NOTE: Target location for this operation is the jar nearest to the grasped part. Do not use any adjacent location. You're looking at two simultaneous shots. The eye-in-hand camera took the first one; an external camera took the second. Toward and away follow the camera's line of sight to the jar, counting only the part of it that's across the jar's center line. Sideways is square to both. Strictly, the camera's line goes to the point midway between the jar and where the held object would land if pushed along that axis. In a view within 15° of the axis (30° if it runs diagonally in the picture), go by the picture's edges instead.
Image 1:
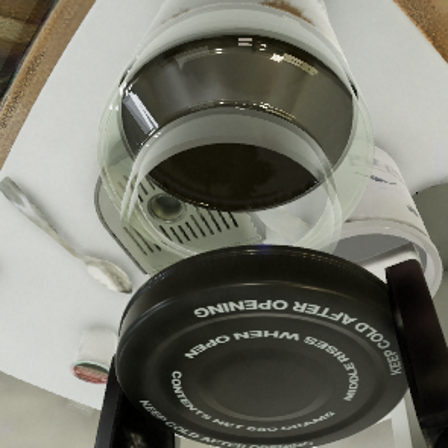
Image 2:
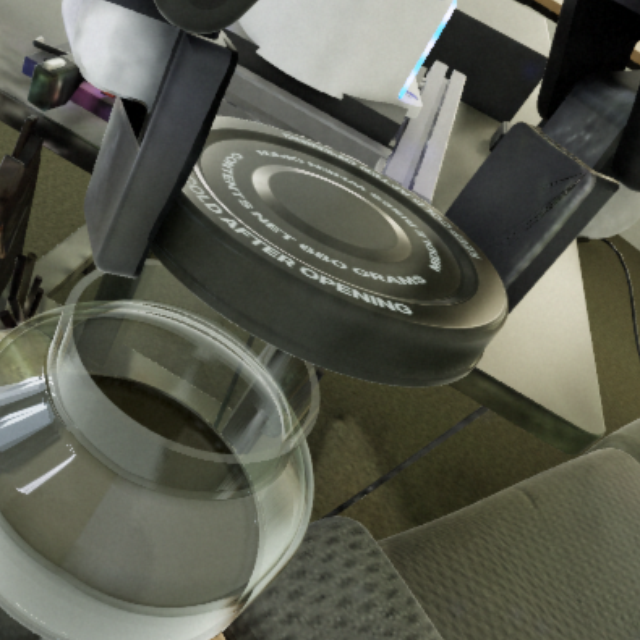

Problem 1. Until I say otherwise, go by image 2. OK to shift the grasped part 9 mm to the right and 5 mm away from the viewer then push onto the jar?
Not yet. That move goes the wrong way. Swing the grasped part's rear end 2° to the right and 5° toward the viewer, pivoting on its leading end. Move the grasped part 9 mm to the left and 5 mm away from the viewer. Then slide it straight on.
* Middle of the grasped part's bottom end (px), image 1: [265, 355]
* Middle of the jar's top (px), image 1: [230, 230]
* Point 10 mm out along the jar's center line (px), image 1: [229, 258]
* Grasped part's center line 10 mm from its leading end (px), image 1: [265, 392]
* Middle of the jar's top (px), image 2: [197, 349]
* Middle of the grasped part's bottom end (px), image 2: [307, 255]
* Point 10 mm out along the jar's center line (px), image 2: [215, 316]
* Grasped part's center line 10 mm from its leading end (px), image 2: [334, 206]
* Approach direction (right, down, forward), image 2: [-0.35, 0.67, 0.65]
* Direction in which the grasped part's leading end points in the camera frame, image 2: [-0.34, 0.73, 0.59]
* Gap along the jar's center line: 35 mm
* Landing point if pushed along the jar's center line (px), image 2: [227, 382]
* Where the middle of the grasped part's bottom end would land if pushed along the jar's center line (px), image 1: [262, 245]

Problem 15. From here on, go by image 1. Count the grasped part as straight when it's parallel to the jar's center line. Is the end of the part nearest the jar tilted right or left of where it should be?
right

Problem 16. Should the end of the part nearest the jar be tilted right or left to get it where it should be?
left
